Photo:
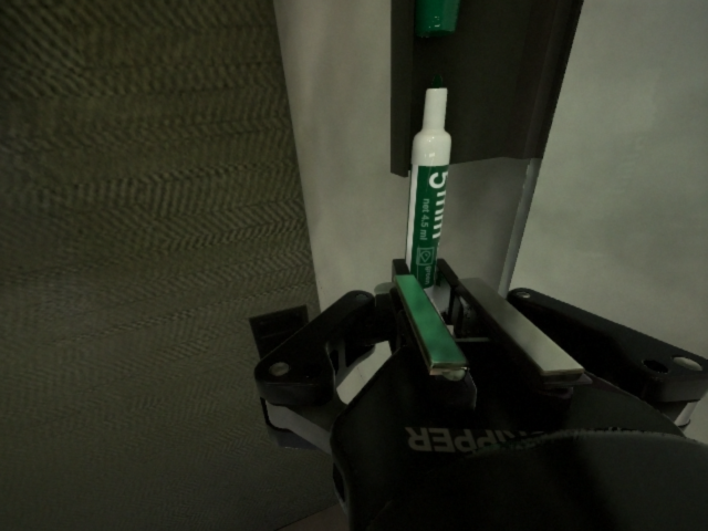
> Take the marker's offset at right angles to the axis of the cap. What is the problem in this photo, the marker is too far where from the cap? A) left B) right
B

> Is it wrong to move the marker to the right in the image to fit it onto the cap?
Yes

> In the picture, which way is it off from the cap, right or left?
right
